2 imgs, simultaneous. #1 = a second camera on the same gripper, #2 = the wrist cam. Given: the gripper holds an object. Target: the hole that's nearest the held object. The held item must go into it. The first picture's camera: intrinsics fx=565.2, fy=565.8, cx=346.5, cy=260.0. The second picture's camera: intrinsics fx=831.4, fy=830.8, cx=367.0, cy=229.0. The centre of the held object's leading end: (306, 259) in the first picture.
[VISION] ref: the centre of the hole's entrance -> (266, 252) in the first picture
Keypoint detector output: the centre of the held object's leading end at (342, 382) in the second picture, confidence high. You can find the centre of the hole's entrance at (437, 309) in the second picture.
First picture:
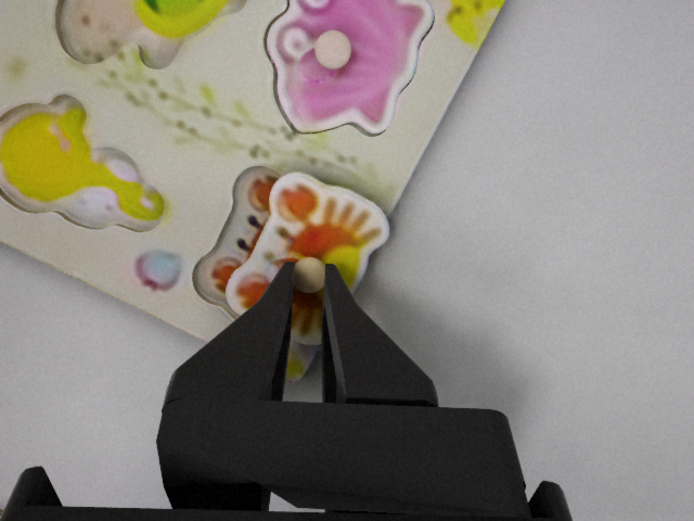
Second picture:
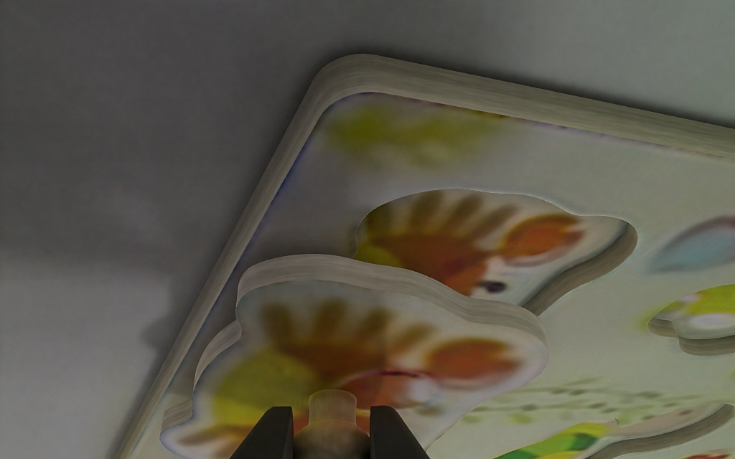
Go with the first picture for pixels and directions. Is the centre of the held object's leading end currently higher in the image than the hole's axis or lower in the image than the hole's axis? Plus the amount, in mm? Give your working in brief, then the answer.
Leading end at (306, 259), hole at (266, 252)
Gap along the axis ≈ 9.7 mm
Pushed straight in, it lands at (309, 254)
Its miss has a component of 1.7 px down in the image
Scale that way ≈ 2.64 px/mm
Offset = 1.7 / 2.64 = 0.6 mm
Answer: lower, 0.6 mm

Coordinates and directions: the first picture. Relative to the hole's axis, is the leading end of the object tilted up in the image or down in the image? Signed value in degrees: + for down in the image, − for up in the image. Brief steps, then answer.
Leading end at (306, 259)
10 mm back along its center line: (306, 268)
If it were straight, that would be at (302, 265)
The difference has a component of 2.9 px down in the image
At about 2.9 px/mm, that's 2.9 / 2.9 = 1.0 mm
Its rear end leans asin(1.0 / 10) = 6° that way, so its leading end points up in the image
Answer: -6

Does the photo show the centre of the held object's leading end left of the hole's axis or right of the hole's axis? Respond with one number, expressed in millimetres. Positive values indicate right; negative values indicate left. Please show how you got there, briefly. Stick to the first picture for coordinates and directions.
Leading end at (306, 259), hole at (266, 252)
Gap along the axis ≈ 9.7 mm
Pushed straight in, it lands at (309, 254)
Its miss has a component of 42.9 px right
Scale that way ≈ 2.66 px/mm
Offset = 42.9 / 2.66 = 16.1 mm
Answer: 16.1

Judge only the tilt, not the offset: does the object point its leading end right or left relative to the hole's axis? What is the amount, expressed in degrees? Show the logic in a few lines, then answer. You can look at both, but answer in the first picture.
Leading end at (306, 259)
10 mm back along its center line: (306, 268)
If it were straight, that would be at (302, 265)
The difference has a component of 3.9 px right
At about 2.94 px/mm, that's 3.9 / 2.94 = 1.3 mm
Its rear end leans asin(1.3 / 10) = 7° that way, so its leading end points left
Answer: left, 7 deg
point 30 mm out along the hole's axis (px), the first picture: (247, 269)
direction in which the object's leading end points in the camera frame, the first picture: [-0.07, -0.29, 0.95]
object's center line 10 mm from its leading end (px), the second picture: (341, 446)
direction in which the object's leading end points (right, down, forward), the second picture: [-0.01, -0.78, 0.62]
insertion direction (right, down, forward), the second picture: [-0.14, -0.83, 0.54]
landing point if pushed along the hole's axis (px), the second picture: (333, 323)

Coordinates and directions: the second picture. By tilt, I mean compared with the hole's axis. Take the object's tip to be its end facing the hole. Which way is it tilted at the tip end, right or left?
right

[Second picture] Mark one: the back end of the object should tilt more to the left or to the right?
right
